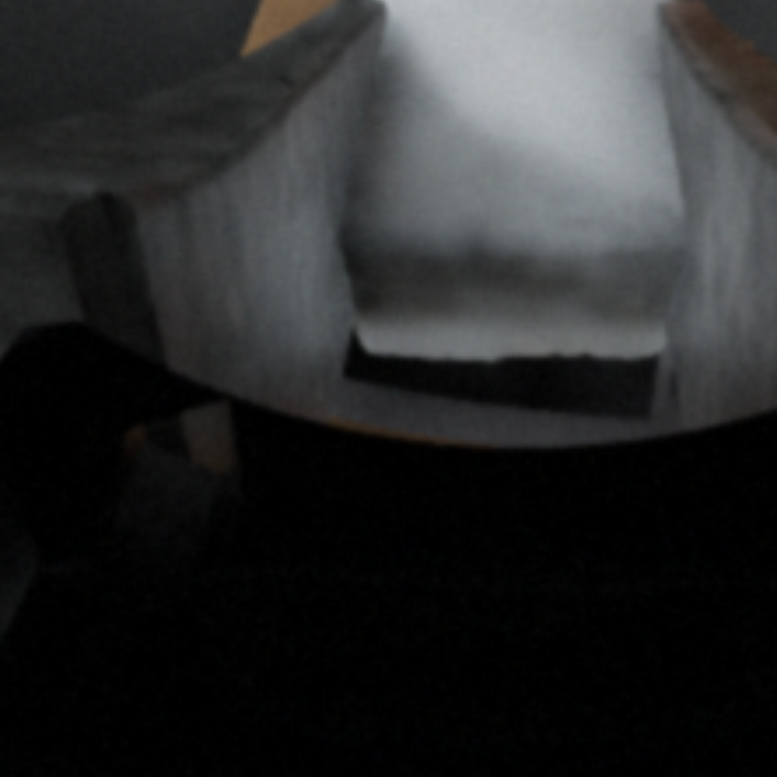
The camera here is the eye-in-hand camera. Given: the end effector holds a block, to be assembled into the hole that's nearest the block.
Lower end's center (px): [513, 231]
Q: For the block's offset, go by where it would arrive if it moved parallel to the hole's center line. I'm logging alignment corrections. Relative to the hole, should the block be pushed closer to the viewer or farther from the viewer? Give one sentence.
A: It should be pushed closer to the viewer.
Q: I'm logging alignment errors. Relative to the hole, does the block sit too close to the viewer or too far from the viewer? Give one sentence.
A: It sits too far from the viewer.
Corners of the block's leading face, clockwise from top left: [381, 111], [650, 113], [671, 364], [350, 360]
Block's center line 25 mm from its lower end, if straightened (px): [518, 126]
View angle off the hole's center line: 23°
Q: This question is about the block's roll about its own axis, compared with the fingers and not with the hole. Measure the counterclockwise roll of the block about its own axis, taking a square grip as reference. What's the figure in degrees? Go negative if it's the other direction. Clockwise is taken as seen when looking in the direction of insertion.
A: 0
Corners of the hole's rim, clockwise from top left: [388, 83], [690, 121], [667, 425], [311, 371]
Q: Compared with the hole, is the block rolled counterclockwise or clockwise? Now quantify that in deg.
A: Counterclockwise, 8°
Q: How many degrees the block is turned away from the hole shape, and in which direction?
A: 8° counterclockwise
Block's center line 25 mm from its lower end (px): [514, 104]
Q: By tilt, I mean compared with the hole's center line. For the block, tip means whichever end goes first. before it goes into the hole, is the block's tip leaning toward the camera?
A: yes
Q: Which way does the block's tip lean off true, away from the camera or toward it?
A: Toward
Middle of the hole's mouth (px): [515, 244]
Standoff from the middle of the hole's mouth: 2.0 mm
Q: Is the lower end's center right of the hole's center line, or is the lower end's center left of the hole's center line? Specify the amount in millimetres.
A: Left, 0.3 mm
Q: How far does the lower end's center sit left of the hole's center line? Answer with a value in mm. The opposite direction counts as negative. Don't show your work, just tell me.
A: +0.3
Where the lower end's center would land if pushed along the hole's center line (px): [513, 237]
